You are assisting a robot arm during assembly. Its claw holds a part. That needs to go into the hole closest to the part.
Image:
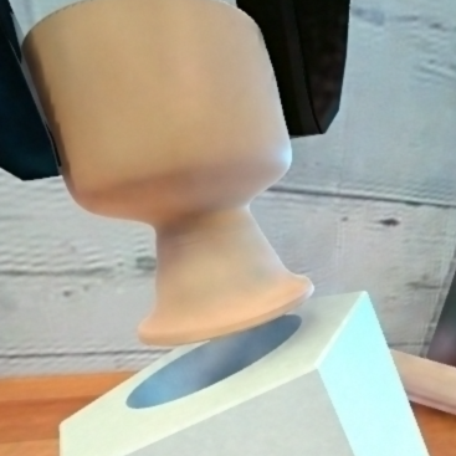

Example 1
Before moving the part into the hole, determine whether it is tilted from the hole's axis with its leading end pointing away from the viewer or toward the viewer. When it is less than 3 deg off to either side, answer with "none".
Away
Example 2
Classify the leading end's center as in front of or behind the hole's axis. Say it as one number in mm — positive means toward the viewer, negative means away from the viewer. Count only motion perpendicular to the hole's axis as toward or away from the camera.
8.8
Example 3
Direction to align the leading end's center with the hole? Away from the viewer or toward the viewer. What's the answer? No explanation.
Away
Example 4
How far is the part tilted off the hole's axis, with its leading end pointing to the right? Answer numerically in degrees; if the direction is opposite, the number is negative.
-7
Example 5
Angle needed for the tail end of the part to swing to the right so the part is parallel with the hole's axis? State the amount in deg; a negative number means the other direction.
-7
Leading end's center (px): [230, 309]
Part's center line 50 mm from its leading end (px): [164, 90]
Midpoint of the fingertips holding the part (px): [183, 155]
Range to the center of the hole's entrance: 9.9 cm
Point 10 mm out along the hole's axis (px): [203, 320]
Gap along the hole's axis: 10.6 mm
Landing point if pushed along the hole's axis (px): [248, 347]
